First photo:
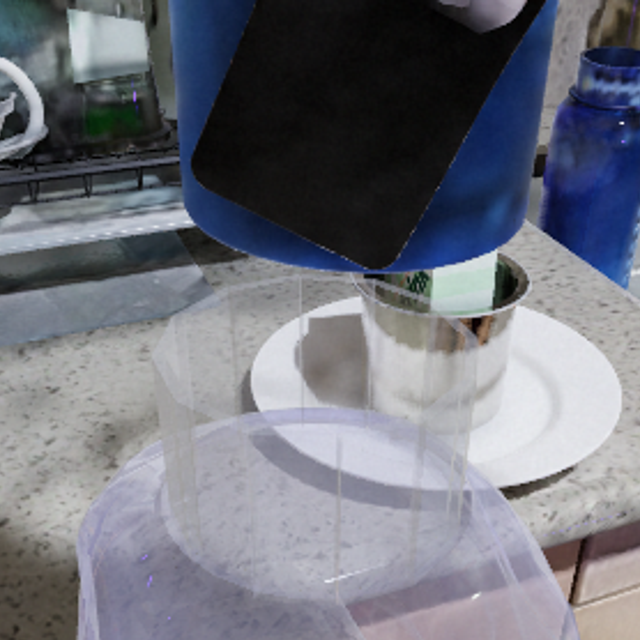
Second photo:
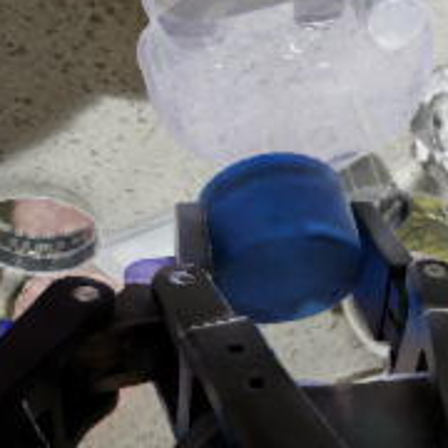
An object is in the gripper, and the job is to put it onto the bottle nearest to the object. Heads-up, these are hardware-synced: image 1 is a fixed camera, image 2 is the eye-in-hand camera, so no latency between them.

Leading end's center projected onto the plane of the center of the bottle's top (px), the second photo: [265, 183]
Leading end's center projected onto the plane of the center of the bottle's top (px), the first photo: [353, 261]
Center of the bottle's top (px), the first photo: [318, 346]
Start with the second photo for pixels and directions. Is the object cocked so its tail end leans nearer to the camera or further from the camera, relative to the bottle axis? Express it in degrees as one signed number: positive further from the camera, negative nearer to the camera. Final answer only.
-1.0
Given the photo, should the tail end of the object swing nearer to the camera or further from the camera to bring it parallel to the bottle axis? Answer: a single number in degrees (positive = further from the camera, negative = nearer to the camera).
1.0
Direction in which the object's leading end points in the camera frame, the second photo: [-0.05, -0.71, 0.70]
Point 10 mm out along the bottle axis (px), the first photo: [318, 262]
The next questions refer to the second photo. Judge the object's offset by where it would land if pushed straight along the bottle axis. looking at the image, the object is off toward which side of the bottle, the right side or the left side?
the left side
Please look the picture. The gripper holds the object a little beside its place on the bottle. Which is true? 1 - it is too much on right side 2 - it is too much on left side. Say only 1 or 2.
2
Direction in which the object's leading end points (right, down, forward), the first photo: [-0.03, 0.79, 0.61]
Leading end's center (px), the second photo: [269, 203]
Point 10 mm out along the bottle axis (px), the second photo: [345, 213]
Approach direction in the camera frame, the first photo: [-0.02, 0.78, 0.63]
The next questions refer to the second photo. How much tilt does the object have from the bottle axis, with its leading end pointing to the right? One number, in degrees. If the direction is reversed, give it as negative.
1.1
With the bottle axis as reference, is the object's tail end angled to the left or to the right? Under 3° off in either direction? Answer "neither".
neither
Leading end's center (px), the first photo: [354, 208]
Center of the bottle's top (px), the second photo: [336, 186]
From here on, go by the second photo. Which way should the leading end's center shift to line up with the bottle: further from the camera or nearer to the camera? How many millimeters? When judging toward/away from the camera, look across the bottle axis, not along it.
10.1 mm further
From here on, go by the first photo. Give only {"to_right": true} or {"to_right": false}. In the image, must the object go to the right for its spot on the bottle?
{"to_right": false}
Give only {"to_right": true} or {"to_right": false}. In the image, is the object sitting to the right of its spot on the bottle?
{"to_right": true}
